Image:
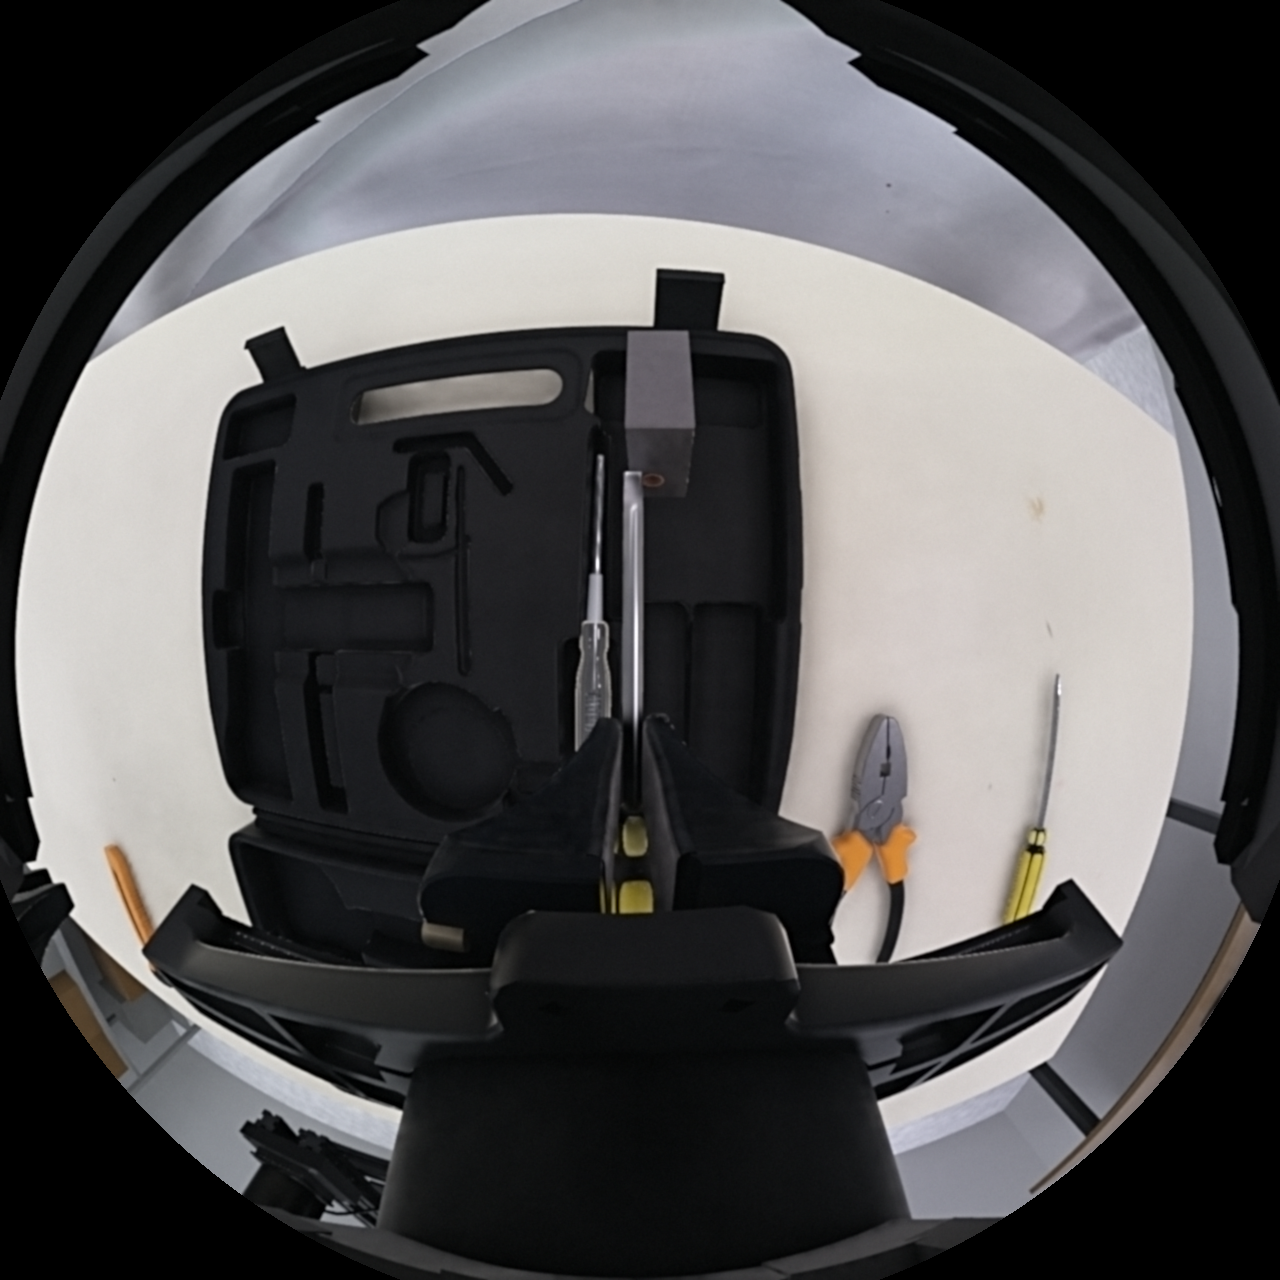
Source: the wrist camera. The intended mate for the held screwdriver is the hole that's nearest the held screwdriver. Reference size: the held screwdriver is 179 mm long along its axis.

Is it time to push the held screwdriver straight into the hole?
No. Swing the held screwdriver's rear end 10 degrees nearer to the camera, pivoting on its leading end. Shift the held screwdriver 5.2 mm to the right and 4.8 mm further from the camera. Then slide it straight in.
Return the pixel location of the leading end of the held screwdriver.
(633, 472)
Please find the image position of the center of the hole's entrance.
(652, 480)
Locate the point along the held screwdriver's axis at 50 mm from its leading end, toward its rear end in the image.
(632, 658)
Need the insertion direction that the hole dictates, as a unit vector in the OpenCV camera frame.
[0.01, -0.98, 0.20]
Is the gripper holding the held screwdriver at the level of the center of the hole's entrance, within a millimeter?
Yes
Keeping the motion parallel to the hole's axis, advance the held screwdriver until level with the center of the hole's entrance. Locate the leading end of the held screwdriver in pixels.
(633, 471)
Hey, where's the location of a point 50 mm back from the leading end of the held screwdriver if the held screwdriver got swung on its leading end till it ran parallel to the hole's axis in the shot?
(631, 655)
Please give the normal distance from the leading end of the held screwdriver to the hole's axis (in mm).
7.1 mm
